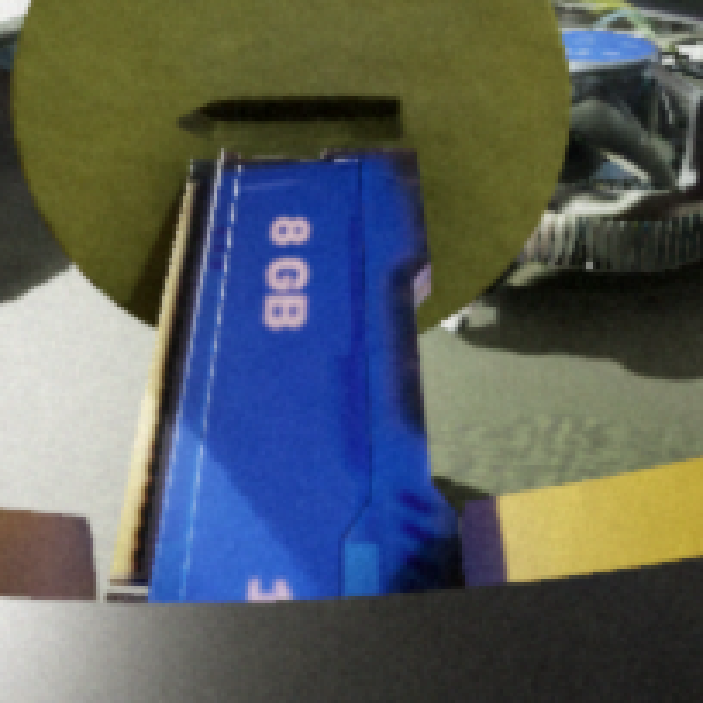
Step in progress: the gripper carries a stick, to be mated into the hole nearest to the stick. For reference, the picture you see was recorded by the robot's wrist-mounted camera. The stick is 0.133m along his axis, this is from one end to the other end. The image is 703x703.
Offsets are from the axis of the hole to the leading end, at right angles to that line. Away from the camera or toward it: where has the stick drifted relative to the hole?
Away from it

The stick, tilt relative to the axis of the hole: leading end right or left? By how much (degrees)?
1° right

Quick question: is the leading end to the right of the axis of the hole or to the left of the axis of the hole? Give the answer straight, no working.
Right

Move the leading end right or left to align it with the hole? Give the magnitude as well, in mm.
2 mm left

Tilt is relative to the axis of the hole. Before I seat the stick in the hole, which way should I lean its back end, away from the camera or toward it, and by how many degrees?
Toward the camera, by 10 degrees.

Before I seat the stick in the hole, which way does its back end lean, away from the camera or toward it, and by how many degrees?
Away from the camera, by 10 degrees.

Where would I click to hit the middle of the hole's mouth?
(290, 121)

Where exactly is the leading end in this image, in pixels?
(303, 162)

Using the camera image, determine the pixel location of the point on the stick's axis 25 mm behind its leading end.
(298, 262)

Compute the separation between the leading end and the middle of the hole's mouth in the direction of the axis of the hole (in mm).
2

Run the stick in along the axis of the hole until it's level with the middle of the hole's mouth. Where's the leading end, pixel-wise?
(303, 156)

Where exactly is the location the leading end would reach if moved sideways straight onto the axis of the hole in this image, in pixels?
(289, 126)

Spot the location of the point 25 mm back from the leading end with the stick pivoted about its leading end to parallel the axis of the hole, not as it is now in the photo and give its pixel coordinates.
(302, 233)

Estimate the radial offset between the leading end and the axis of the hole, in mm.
6

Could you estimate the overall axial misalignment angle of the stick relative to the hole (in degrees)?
10
